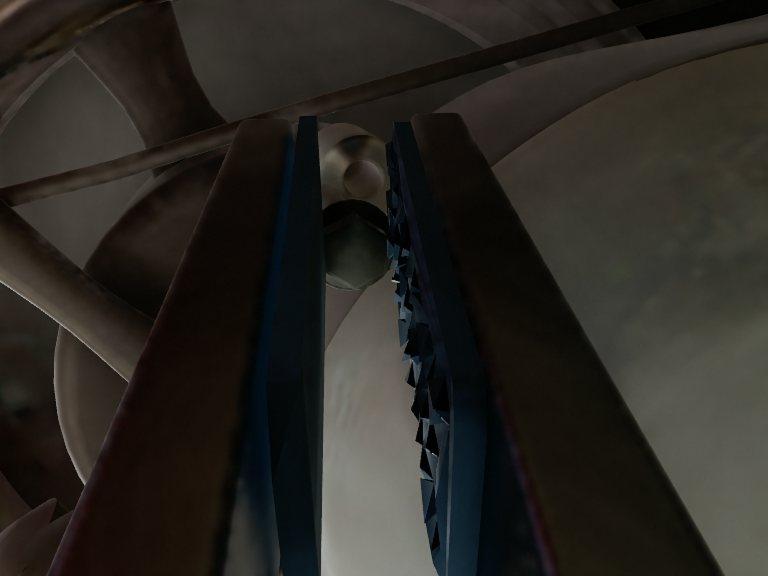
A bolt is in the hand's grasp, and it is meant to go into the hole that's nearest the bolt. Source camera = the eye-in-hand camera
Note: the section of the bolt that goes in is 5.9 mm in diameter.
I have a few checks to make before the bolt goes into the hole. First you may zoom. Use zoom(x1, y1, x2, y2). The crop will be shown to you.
zoom(210, 110, 390, 290)
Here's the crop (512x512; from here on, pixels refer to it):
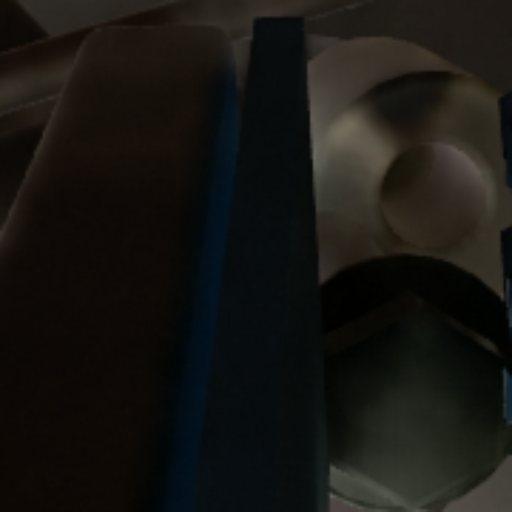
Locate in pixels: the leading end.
(325, 258)
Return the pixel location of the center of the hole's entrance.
(434, 197)
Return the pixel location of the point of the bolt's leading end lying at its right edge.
(374, 256)
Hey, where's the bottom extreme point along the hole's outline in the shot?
(434, 250)
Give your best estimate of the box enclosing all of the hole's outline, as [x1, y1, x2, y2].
[381, 143, 487, 250]
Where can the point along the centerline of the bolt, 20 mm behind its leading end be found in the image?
(364, 323)
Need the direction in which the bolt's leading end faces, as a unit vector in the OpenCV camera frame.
[-0.17, -0.28, 0.95]
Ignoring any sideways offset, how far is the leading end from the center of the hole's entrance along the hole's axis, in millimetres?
Can't tell exactly when looking along the axis: probably 0 to 3 mm. A side view would help.
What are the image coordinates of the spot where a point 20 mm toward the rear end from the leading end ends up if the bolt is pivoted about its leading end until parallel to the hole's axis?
(365, 325)
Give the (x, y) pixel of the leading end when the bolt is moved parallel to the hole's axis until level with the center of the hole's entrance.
(325, 257)
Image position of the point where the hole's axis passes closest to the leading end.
(434, 197)
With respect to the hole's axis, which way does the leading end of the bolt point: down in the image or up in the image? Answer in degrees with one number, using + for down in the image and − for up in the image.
0
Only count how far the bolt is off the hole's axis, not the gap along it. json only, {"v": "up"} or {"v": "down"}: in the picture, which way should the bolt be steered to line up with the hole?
{"v": "up"}
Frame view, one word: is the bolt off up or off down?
down
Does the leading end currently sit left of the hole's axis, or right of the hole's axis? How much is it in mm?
6.7 mm left
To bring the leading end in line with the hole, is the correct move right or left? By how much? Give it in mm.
6.7 mm right
